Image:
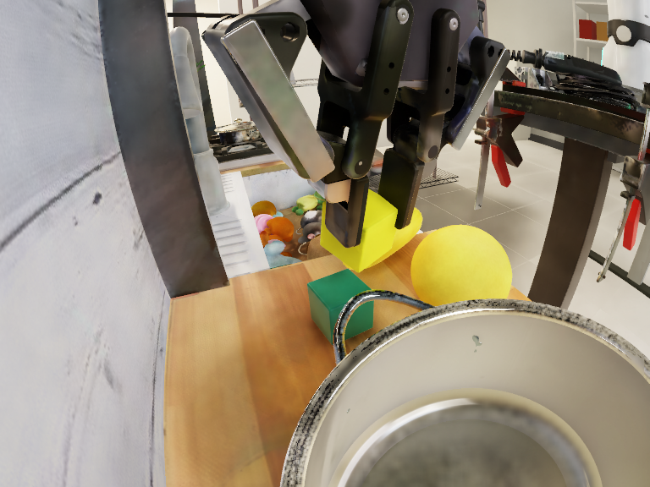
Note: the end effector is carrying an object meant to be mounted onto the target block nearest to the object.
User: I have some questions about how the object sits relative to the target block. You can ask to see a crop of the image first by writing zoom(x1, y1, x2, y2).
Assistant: zoom(270, 160, 430, 320)
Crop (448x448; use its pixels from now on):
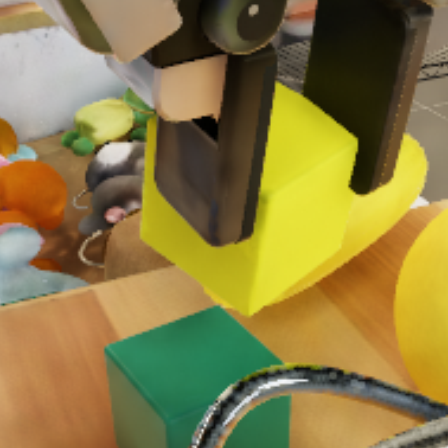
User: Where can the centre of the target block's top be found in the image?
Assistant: [195, 356]
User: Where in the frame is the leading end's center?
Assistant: [241, 245]
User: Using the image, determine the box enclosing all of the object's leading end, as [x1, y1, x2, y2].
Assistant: [137, 180, 341, 321]
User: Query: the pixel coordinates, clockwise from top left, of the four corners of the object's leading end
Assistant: [137, 239], [235, 180], [341, 250], [247, 321]
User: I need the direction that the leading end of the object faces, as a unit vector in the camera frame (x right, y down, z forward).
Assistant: [-0.06, 0.75, 0.66]
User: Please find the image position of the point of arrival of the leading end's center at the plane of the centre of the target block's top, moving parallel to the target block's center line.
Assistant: [242, 333]
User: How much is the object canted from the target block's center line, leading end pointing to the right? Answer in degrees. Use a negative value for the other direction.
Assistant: -7
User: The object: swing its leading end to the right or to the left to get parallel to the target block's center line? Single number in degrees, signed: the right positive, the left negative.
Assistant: 7
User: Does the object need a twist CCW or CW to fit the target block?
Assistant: It needs a 16° twist CW.
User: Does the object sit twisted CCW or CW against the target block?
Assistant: It sits twisted 16° CCW.
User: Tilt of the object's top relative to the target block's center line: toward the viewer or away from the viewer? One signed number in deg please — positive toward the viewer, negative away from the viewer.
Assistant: 12
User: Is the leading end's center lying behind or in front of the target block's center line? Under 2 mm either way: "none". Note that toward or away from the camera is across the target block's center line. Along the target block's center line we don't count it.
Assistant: behind
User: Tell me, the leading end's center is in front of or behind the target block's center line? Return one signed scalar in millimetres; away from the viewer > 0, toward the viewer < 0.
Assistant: 7.6
